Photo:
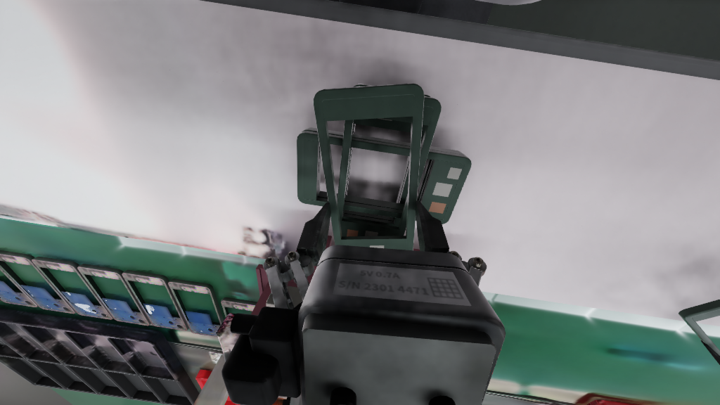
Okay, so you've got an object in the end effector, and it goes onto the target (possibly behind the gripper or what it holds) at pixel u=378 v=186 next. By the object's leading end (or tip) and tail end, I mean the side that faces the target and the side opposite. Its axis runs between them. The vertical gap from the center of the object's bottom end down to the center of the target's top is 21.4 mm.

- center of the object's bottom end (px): [371, 191]
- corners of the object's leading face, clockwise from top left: [313, 89], [423, 82], [411, 260], [338, 260]
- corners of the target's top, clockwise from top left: [347, 84], [445, 99], [398, 254], [332, 244]
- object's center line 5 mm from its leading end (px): [371, 194]
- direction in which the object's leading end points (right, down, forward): [0.06, -0.50, 0.86]
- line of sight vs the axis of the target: 26°
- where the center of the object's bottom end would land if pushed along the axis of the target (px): [372, 181]
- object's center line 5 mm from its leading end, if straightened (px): [371, 194]
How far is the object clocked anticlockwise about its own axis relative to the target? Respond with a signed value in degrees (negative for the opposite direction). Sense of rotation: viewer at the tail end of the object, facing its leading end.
11
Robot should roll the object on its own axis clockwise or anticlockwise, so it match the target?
clockwise
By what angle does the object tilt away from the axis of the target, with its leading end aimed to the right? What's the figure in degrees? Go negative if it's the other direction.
-1
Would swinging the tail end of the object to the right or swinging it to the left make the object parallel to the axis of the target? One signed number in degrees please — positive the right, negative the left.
-1
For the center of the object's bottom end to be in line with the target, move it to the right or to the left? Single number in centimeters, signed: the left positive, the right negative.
-0.57
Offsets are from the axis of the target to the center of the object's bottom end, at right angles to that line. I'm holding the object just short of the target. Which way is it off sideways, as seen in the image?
Left.
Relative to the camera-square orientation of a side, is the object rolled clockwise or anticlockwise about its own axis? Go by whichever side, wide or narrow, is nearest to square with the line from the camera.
anticlockwise
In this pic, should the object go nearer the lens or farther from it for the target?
Farther
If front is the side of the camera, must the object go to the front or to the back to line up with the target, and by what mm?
To the back, 4.9 mm.
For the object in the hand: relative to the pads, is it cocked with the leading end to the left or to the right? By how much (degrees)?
Unclear from this view: somewhere between 21° left and 8° right. A closer look or another angle would help.
